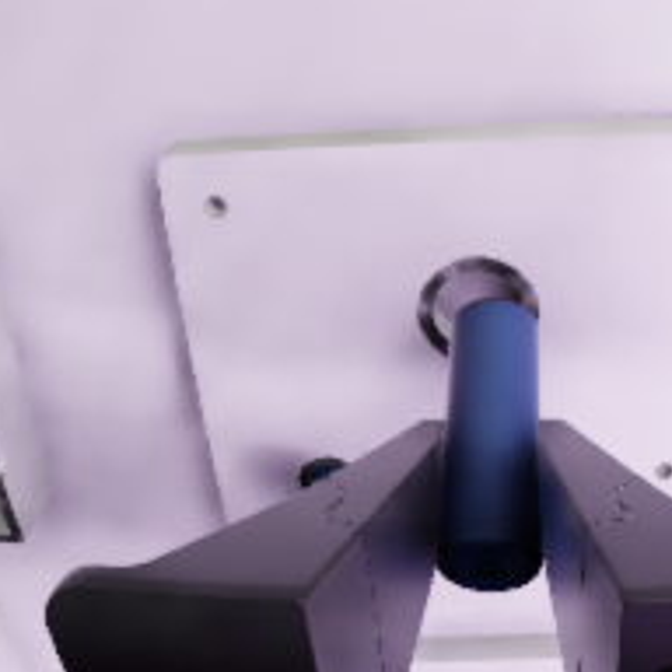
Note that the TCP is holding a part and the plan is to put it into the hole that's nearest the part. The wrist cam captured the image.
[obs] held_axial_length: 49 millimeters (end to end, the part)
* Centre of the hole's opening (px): (478, 312)
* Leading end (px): (495, 326)
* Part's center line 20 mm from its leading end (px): (492, 415)
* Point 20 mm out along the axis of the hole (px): (477, 369)
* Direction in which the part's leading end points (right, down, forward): [0.03, -0.69, 0.72]
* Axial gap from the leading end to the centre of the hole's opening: 6 mm
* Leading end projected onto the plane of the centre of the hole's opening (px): (494, 310)
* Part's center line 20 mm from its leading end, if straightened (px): (495, 386)

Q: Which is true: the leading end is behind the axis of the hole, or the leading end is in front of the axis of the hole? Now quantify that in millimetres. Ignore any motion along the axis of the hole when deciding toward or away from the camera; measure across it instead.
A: 0 mm

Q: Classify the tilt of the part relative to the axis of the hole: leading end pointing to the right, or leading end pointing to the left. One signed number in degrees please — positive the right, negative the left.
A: 1

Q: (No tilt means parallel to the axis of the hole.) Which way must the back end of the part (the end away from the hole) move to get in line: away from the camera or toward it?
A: Toward it

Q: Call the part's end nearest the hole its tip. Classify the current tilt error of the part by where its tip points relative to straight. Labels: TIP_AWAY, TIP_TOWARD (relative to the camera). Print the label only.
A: TIP_TOWARD

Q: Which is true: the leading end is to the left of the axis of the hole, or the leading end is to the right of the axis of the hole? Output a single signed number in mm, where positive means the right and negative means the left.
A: 3

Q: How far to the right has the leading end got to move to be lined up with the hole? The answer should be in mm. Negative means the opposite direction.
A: -3
